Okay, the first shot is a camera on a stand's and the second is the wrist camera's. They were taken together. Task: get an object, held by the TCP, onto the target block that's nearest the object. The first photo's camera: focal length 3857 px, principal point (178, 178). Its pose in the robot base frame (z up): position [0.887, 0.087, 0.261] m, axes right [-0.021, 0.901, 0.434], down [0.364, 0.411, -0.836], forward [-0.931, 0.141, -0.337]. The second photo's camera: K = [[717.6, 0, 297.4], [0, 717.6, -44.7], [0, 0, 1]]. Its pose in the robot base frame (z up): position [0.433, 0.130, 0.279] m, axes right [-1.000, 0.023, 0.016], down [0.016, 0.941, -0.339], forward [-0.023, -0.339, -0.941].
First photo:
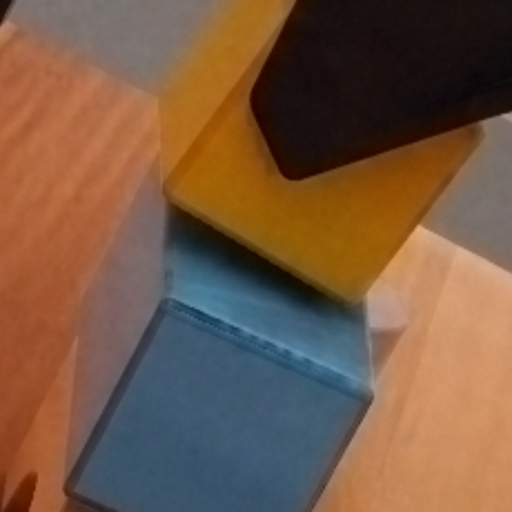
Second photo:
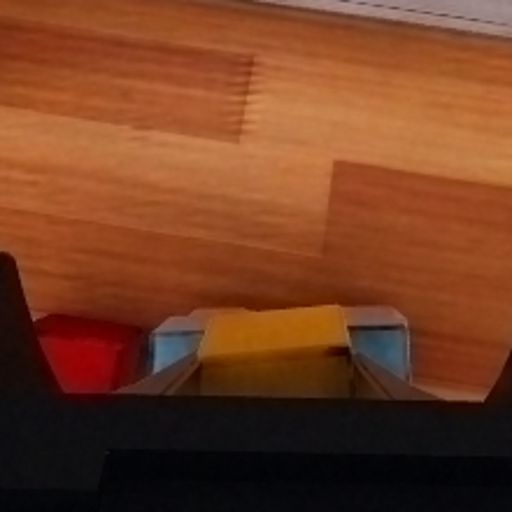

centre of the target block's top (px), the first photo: (269, 251)
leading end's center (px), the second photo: (281, 379)
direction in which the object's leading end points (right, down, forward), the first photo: [-0.56, 0.76, 0.33]
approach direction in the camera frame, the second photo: [-0.02, 0.34, 0.94]
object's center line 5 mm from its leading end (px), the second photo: (281, 387)
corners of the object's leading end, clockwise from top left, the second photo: (210, 314), (342, 302), (355, 446), (218, 459)
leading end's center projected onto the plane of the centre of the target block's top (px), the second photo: (281, 375)
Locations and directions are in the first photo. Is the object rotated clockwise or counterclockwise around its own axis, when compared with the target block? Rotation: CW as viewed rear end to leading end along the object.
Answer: counterclockwise
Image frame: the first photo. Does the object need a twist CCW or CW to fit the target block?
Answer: It needs a 3° twist CW.
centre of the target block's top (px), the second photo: (279, 399)
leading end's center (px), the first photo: (250, 205)
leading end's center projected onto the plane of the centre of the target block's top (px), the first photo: (235, 234)
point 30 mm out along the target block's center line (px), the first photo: (376, 51)
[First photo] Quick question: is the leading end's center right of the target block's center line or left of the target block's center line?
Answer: left
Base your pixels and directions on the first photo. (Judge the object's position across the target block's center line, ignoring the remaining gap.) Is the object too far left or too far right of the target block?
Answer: left
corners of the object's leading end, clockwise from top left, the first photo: (152, 101), (338, 213), (353, 314), (156, 197)
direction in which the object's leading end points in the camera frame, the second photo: [0.00, 0.20, 0.98]
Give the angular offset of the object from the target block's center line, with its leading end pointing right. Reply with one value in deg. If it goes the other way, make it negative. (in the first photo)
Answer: -8
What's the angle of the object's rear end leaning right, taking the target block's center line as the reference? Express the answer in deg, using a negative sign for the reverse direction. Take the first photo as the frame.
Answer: 8
